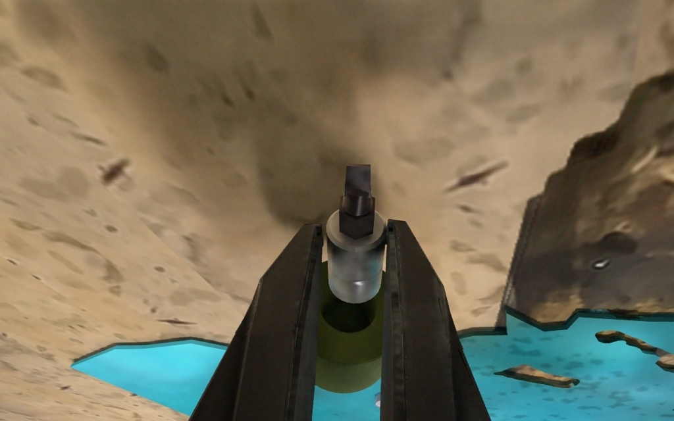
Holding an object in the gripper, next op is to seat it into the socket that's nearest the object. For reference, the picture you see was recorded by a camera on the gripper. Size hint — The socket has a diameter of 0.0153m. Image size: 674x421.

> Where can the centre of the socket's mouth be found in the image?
(348, 305)

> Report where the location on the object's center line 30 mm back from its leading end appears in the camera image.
(358, 186)

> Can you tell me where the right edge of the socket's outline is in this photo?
(376, 311)

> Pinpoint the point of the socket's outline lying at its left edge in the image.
(320, 300)

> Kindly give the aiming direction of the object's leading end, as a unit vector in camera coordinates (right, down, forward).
[0.01, 0.67, 0.74]

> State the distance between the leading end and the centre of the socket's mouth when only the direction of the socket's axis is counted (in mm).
20.8 mm

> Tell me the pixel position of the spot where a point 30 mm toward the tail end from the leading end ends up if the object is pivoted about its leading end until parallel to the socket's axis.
(371, 191)

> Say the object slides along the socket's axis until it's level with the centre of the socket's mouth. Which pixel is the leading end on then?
(347, 323)

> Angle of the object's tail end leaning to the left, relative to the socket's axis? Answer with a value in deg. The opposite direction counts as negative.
+4.5

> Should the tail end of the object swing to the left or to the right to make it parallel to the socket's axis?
right

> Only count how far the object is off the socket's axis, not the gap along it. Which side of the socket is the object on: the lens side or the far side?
the lens side

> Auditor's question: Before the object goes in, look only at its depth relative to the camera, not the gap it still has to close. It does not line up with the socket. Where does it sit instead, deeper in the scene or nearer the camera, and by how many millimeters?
Nearer the camera, 5.1 mm

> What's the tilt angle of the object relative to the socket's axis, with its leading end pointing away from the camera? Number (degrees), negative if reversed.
-1.1

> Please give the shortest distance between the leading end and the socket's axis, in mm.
5.1 mm
